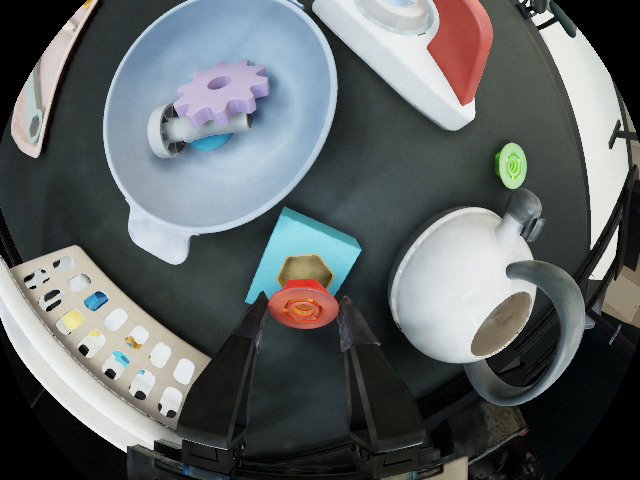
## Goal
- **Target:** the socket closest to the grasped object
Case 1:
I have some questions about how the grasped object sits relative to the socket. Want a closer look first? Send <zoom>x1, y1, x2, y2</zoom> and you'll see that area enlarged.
<zoom>260, 230, 380, 350</zoom>
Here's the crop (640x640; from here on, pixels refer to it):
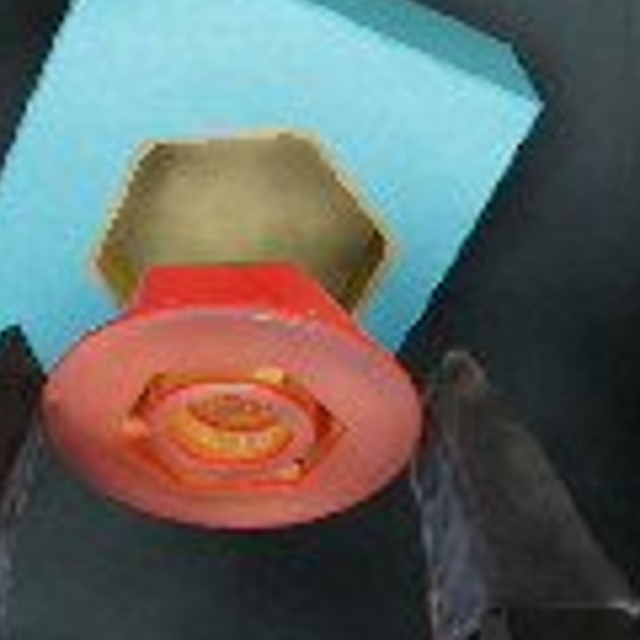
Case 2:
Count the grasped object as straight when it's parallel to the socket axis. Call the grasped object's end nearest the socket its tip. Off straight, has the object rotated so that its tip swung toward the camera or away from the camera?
Toward the camera
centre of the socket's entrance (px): [240, 256]
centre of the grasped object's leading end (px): [234, 338]
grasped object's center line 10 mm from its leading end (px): [231, 416]
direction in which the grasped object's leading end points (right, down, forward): [-0.01, -0.60, 0.80]
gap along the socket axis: 17.4 mm
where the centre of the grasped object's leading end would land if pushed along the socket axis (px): [237, 256]
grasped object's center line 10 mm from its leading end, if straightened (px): [233, 395]
